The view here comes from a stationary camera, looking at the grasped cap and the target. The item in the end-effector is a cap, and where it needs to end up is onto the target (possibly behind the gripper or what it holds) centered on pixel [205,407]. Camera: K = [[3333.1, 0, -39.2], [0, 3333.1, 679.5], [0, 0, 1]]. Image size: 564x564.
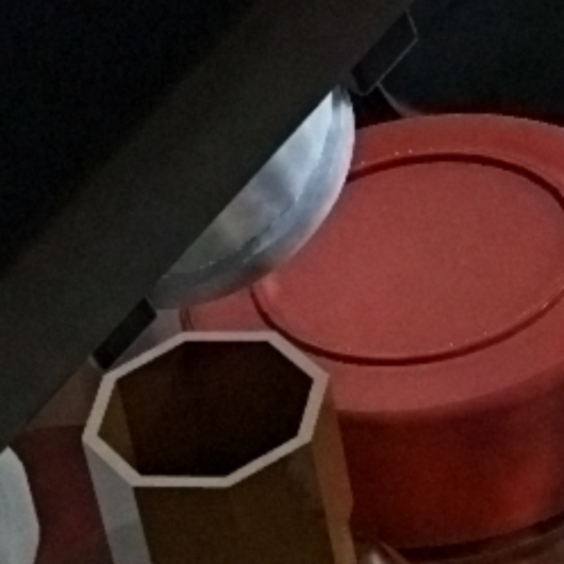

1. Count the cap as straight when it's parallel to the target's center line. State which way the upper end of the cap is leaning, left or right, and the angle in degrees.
Left, 14 degrees
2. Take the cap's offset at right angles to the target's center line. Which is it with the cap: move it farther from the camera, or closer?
Move it farther from the camera, 3.6 mm.
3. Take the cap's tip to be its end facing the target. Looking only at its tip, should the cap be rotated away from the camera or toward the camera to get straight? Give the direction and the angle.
Toward the camera, 16°
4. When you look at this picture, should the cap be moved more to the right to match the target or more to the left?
left
